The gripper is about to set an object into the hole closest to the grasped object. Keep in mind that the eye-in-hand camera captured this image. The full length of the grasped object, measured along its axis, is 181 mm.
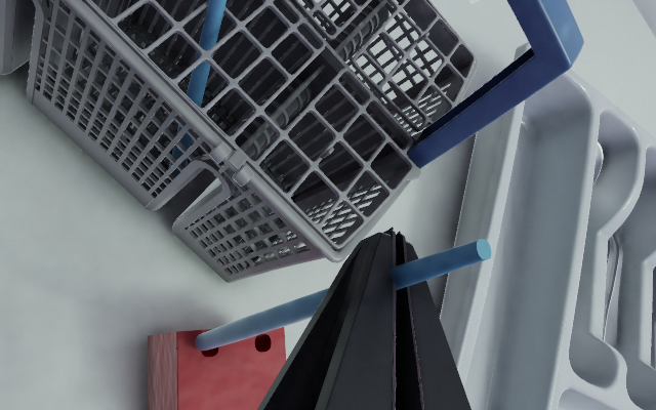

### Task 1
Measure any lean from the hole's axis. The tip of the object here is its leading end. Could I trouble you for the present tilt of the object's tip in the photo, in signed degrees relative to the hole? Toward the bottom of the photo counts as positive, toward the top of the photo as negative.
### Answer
+4°

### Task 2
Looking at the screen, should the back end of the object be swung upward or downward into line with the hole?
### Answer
downward

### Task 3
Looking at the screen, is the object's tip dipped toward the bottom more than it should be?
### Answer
Yes

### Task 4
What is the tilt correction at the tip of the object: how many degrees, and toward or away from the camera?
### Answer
4° toward the camera

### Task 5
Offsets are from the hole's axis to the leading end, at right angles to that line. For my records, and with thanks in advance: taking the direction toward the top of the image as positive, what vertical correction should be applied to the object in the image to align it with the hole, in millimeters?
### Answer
-2.4 mm

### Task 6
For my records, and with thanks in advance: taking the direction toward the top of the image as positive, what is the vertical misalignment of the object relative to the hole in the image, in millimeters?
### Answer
+2.4 mm

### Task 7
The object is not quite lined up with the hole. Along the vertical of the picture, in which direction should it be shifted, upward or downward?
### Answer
Downward

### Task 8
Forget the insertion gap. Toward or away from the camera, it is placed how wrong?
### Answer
Too much toward the camera
